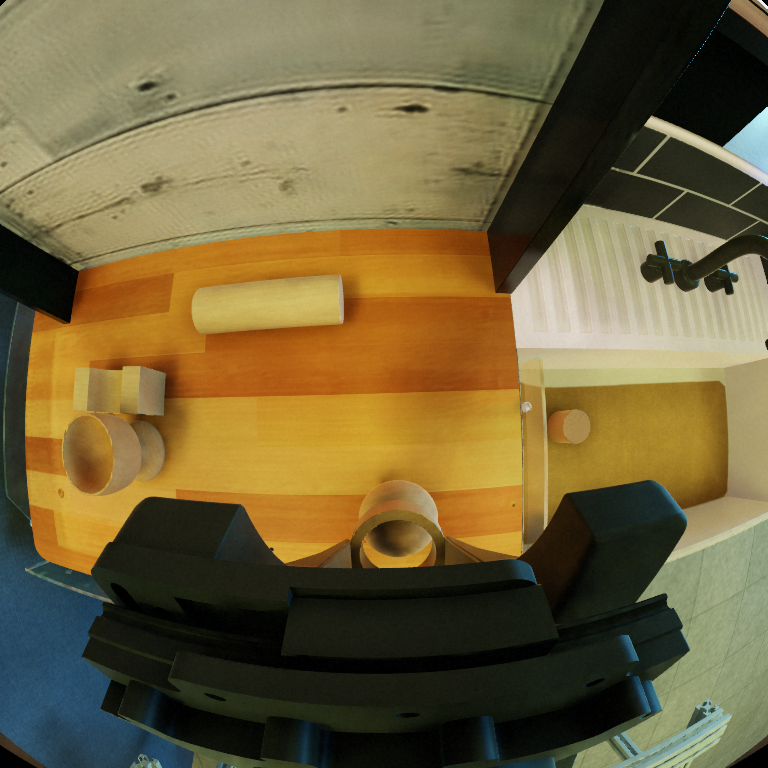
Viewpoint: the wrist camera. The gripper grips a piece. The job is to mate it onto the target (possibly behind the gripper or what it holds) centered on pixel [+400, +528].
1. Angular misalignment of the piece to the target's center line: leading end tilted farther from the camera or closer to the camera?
Closer
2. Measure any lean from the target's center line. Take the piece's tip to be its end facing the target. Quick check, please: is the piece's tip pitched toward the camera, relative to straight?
Yes
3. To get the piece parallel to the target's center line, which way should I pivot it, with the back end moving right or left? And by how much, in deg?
3° right
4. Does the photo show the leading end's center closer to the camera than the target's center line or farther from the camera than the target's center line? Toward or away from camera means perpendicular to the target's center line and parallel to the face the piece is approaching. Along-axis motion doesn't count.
Farther
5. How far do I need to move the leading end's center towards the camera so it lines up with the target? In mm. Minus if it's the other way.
+5
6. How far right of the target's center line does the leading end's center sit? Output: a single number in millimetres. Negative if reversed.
-2
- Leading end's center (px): [397, 541]
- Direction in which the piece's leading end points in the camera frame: [0.02, 0.04, 1.00]
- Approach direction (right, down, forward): [-0.01, 0.12, 0.99]
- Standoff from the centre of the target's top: 3 mm
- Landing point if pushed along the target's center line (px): [397, 539]
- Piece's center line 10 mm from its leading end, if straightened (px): [398, 548]
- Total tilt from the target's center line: 5°
